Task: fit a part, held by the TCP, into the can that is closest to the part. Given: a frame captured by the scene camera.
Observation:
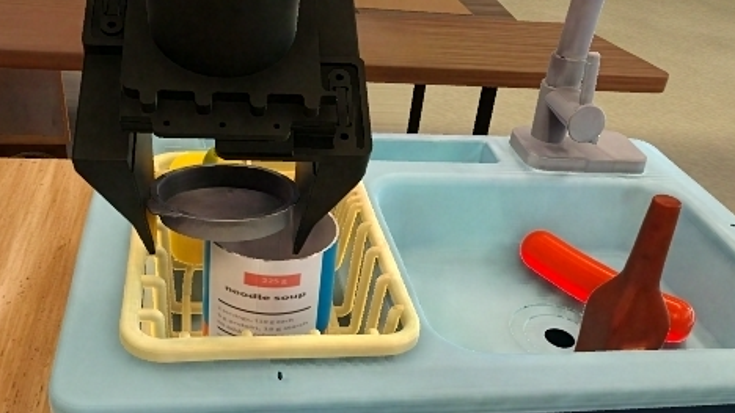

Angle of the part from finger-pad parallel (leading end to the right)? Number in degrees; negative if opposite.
0
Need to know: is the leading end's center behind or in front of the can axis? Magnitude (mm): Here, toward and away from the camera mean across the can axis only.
1.8 mm in front
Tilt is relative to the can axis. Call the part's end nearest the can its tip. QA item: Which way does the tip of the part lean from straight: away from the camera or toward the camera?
The tip leans 6° toward the camera.
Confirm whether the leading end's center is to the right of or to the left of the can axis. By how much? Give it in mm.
21.4 mm left
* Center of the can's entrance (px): [272, 225]
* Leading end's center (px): [225, 213]
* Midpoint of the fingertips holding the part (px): [222, 243]
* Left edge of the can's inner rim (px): [206, 221]
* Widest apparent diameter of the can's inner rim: 131 px
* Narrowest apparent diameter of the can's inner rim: 66 px
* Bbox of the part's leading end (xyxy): [158, 188, 291, 241]
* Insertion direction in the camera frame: [-0.11, 0.86, 0.50]
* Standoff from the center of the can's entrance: 6.2 mm
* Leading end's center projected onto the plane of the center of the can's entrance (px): [225, 225]
